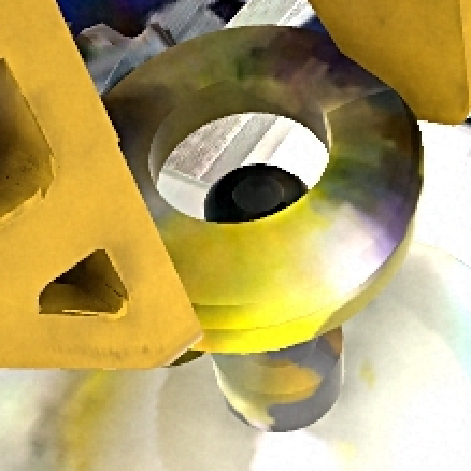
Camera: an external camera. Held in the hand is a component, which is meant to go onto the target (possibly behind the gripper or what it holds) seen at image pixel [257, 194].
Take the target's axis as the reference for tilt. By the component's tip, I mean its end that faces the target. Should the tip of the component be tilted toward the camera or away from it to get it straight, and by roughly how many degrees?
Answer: Toward the camera, 5°
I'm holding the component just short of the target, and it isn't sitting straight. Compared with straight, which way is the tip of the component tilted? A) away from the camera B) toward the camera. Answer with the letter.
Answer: A
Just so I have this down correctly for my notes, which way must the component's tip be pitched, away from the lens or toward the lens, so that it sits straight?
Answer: Toward
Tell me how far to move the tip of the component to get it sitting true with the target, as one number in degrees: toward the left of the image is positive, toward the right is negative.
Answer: 3°
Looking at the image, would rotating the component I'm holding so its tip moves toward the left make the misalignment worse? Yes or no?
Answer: No
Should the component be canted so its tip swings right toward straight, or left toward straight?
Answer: Left
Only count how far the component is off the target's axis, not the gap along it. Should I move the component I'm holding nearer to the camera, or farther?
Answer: I should move it farther.
